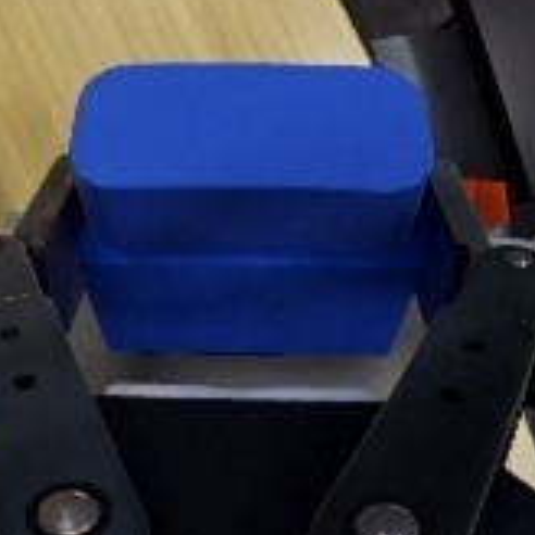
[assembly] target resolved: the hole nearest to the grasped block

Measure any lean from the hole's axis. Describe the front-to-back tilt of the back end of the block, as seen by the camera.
Leaning toward the camera

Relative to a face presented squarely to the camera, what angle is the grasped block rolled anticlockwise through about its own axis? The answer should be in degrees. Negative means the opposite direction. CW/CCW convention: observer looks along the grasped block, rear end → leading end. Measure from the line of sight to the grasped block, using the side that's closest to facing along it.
0

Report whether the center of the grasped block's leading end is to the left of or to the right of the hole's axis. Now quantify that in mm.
0.1 mm right

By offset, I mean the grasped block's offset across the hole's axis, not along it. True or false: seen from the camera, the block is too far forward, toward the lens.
True

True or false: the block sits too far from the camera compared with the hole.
False
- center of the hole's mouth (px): (249, 292)
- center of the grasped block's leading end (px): (249, 291)
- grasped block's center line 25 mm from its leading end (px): (250, 231)
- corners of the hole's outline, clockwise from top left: (119, 234), (379, 237), (391, 357), (104, 353)
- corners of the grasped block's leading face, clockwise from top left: (119, 233), (380, 236), (391, 355), (106, 351)
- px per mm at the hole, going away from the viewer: 3.5
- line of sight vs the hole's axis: 32°
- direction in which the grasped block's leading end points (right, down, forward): [0.02, 0.48, 0.88]
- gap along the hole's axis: 6.2 mm
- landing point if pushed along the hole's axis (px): (249, 305)
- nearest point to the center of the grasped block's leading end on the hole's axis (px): (249, 278)
